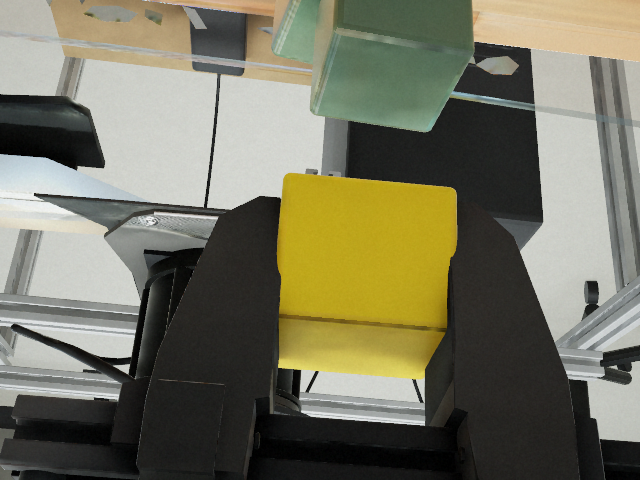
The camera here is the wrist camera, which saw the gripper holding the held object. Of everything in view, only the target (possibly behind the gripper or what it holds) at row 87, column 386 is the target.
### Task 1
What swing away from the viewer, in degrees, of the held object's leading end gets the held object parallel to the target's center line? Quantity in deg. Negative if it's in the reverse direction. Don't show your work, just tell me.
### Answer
0
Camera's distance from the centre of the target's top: 16.4 cm
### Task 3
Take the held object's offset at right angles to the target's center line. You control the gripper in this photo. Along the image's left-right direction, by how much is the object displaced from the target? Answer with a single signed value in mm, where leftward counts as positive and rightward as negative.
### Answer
+4 mm
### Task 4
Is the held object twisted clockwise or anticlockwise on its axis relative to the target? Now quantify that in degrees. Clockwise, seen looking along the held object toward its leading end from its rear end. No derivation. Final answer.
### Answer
Anticlockwise, 6 degrees
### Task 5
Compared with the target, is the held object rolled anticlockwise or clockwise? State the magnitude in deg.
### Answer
Anticlockwise, 6 degrees
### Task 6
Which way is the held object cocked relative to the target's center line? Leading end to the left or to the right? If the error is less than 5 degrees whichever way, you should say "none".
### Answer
none
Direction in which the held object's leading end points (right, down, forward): [0.07, -0.90, 0.44]
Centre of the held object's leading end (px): (361, 217)
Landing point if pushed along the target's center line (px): (367, 75)
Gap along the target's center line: 33 mm
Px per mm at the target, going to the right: 4.8
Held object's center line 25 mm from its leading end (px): (355, 345)
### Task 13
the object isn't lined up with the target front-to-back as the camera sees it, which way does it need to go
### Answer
back, away from the camera
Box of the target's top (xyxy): [308, 27, 477, 136]
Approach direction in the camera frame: [0.06, -0.90, 0.44]
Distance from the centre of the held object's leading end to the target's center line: 6 mm
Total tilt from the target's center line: 0 degrees
